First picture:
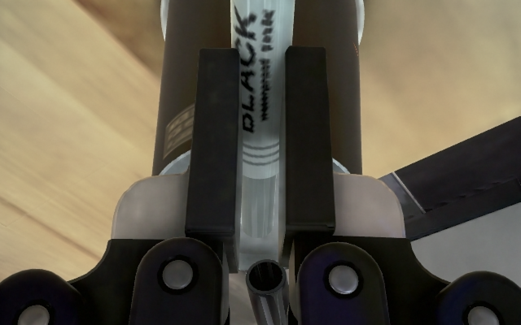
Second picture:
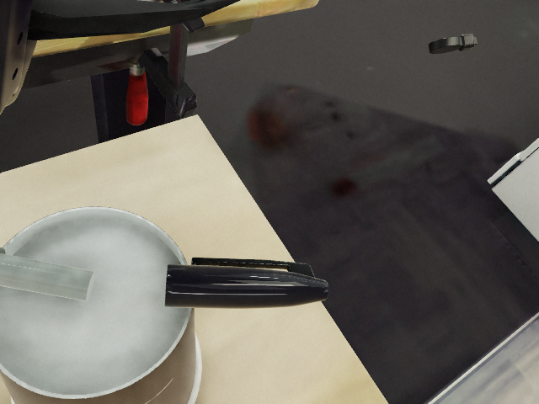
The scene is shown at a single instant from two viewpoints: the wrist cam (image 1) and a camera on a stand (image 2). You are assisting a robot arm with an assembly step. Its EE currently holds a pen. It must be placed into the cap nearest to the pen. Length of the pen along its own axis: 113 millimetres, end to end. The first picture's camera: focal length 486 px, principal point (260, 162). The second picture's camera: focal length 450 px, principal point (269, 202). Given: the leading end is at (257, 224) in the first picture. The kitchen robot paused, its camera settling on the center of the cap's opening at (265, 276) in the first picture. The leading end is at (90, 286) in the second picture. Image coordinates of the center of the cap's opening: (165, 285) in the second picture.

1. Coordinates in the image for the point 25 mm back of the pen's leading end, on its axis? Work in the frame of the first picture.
(258, 164)

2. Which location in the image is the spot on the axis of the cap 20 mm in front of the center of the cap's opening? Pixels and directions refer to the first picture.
(257, 236)

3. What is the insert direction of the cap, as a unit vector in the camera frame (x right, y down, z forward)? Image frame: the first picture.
[0.13, 0.71, 0.69]

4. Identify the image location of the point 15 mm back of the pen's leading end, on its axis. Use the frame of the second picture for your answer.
(37, 276)

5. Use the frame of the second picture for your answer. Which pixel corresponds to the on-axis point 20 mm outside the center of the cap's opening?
(95, 283)

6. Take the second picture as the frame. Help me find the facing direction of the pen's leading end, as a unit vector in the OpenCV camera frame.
[0.96, 0.22, 0.18]

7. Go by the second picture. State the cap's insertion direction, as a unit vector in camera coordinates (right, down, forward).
[0.97, 0.07, 0.21]

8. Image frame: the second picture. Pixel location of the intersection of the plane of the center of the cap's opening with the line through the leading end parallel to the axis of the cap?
(165, 288)

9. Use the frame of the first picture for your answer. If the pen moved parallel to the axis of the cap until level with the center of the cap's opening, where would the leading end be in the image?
(266, 268)

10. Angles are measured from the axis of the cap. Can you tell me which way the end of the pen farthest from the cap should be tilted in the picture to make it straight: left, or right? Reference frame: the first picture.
Left

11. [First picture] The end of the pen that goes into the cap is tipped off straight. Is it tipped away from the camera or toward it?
away

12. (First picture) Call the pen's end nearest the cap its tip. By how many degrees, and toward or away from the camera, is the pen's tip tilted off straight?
5 degrees, away from the camera.

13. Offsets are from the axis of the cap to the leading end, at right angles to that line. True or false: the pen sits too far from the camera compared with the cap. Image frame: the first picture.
True

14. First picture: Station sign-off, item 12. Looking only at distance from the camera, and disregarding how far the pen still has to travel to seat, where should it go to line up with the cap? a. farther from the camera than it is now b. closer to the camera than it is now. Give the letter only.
b

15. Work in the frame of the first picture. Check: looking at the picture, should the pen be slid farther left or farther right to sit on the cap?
Farther left

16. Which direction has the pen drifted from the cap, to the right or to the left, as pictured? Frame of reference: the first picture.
It has drifted to the right.

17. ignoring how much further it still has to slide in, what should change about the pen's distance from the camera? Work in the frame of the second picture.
make it closer

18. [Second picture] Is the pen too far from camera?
Yes
